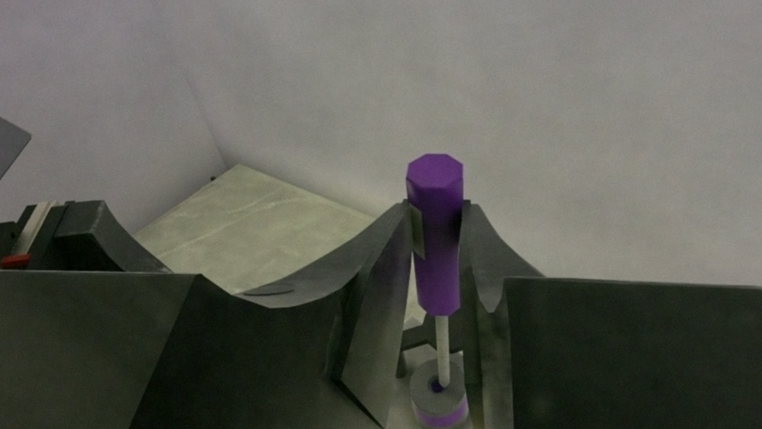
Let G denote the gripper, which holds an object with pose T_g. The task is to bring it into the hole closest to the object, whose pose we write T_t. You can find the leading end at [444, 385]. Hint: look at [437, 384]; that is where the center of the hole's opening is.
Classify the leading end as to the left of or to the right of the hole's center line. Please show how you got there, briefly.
Leading end at [444, 385], hole at [437, 384]
Gap along the axis ≈ 2.4 mm
Pushed straight in, it lands at [444, 387]
Its miss has a component of 6.8 px right
Scale that way ≈ 2.05 px/mm
Offset = 6.8 / 2.05 = 3.3 mm
Answer: Right
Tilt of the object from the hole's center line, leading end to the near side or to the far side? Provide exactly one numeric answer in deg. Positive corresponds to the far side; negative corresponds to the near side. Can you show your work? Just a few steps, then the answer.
Leading end at [444, 385]
50 mm back along its center line: [441, 327]
If it were straight, that would be at [435, 323]
The difference has a component of 4.7 px to the near side
At about 2.08 px/mm, that's 4.7 / 2.08 = 2.3 mm
Its top leans asin(2.3 / 50) = 3° that way, so its leading end points to the far side
Answer: 3
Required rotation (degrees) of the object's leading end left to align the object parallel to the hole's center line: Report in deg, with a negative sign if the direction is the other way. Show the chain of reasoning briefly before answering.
Leading end at [444, 385]
50 mm back along its center line: [441, 327]
If it were straight, that would be at [435, 323]
The difference has a component of 5.8 px right
At about 2.41 px/mm, that's 5.8 / 2.41 = 2.4 mm
Its top leans asin(2.4 / 50) = 3° that way, so its leading end points left
Answer: -3
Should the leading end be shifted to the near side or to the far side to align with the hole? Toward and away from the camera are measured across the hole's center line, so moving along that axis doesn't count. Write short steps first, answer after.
Leading end at [444, 385], hole at [437, 384]
Gap along the axis ≈ 2.4 mm
Pushed straight in, it lands at [444, 387]
Its miss has a component of 4.4 px to the near side
Scale that way ≈ 1.98 px/mm
Offset = 4.4 / 1.98 = 2.2 mm
Answer: Far side
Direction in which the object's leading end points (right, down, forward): [0.03, 0.77, 0.64]
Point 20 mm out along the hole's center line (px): [433, 362]
